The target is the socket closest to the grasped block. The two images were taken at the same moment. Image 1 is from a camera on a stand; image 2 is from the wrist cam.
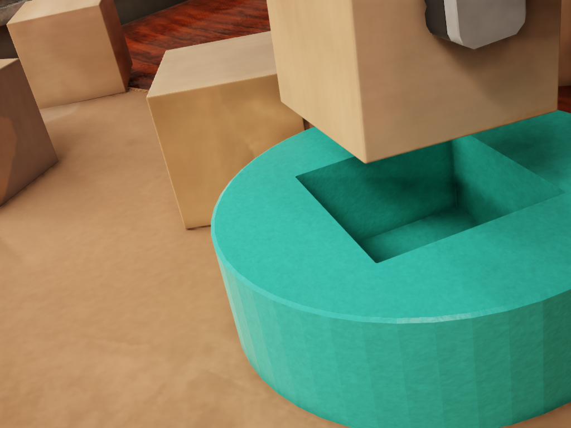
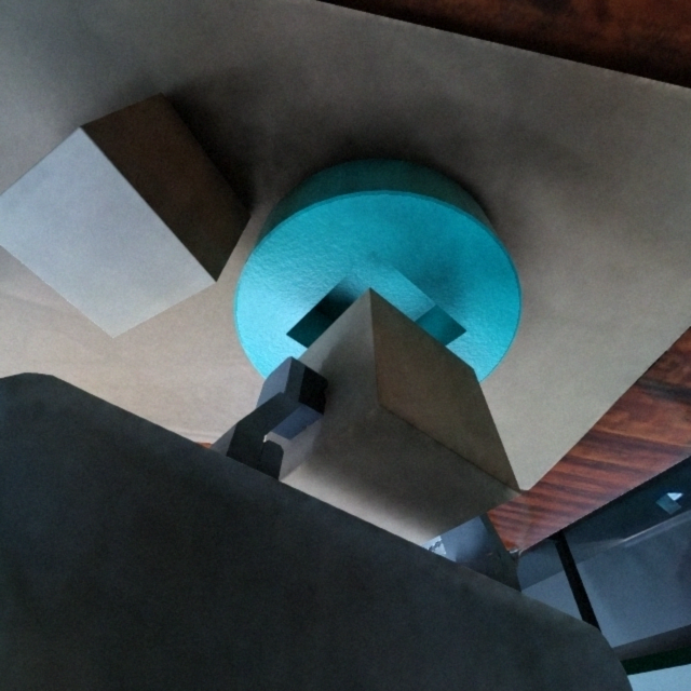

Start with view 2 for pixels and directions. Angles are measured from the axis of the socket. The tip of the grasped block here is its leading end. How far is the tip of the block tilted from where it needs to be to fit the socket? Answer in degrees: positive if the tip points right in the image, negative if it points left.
-1.9°
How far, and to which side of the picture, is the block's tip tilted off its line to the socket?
1.9° to the left
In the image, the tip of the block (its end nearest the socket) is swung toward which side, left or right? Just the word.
left
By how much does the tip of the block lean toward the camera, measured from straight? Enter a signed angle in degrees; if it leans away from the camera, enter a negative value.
-4.0°
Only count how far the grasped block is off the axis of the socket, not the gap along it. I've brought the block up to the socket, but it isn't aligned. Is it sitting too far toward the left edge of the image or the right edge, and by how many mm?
The left edge, 1 mm
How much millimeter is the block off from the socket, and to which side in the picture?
1 mm to the left
